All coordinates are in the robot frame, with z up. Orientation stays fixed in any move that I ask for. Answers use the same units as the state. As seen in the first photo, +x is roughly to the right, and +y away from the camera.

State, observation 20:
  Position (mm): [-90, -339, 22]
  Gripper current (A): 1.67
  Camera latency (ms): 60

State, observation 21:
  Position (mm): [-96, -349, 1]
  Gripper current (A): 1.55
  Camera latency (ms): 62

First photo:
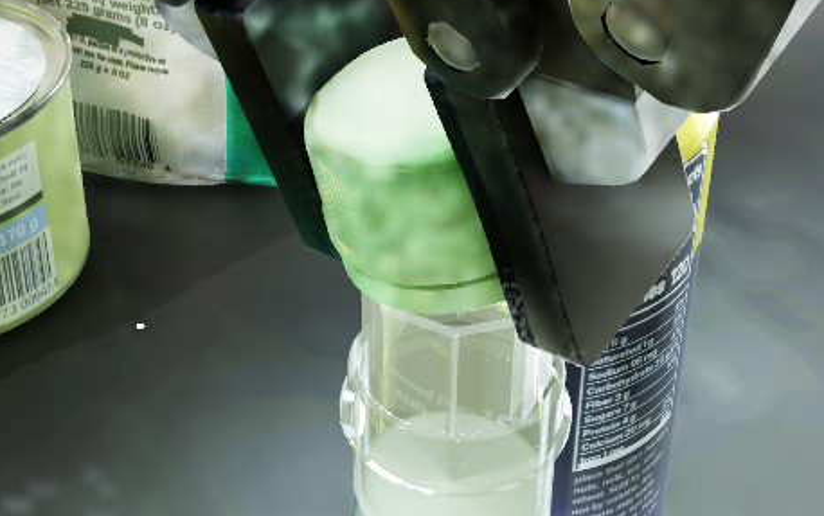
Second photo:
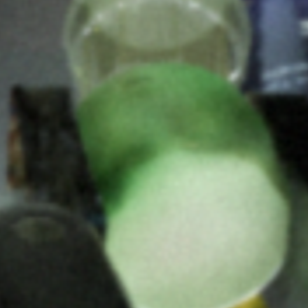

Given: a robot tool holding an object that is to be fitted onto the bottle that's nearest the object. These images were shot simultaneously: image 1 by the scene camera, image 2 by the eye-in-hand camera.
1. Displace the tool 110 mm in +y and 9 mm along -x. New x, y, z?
[-105, -239, 1]
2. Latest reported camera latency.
62 ms
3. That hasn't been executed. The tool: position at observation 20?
[-90, -339, 22]
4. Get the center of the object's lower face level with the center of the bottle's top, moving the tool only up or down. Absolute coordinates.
[-96, -349, -4]
